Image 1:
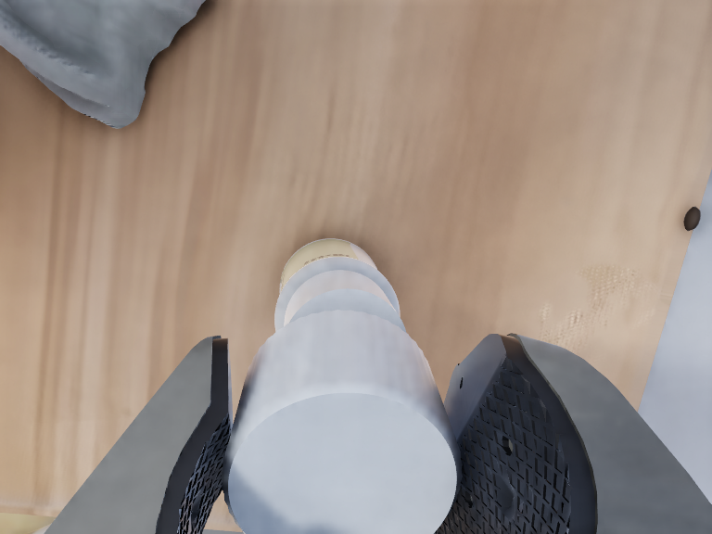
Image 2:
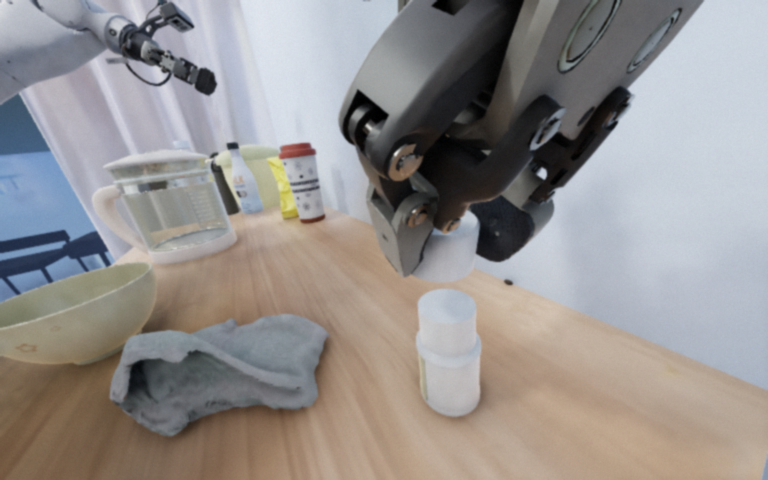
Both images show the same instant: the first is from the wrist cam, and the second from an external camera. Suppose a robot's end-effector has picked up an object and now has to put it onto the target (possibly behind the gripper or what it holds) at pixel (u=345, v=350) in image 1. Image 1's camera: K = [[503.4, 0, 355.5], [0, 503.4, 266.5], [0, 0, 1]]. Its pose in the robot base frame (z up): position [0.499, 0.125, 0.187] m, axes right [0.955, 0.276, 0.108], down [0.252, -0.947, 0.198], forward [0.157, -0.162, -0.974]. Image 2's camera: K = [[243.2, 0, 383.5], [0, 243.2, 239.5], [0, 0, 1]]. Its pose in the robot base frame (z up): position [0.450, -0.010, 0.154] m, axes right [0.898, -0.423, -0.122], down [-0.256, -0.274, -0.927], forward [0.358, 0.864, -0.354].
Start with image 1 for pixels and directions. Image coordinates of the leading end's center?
(339, 395)
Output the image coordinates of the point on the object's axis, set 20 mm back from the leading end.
(343, 470)
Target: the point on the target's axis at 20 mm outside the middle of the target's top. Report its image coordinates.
(354, 384)
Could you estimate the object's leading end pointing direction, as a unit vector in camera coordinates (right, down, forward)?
[-0.06, -0.35, 0.94]
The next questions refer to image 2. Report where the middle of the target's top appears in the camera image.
(446, 304)
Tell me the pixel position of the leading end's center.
(436, 260)
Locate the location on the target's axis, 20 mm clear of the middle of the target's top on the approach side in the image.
(444, 273)
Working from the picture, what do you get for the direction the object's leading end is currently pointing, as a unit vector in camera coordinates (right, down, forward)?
[0.06, 0.87, 0.49]
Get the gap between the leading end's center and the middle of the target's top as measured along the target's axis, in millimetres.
29.0 mm
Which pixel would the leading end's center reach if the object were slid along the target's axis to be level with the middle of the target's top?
(439, 306)
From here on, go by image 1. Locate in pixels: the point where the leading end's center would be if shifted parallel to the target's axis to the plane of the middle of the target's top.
(330, 343)
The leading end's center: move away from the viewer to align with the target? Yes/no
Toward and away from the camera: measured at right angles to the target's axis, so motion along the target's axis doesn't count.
Yes
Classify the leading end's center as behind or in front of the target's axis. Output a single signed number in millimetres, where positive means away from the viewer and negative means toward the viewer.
-2.7
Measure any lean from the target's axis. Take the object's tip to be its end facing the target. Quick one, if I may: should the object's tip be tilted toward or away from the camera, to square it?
Away
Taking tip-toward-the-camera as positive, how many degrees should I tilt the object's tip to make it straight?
-8.2 degrees
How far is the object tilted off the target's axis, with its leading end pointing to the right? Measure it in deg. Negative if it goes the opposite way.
4.4
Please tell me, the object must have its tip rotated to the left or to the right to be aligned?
To the left.
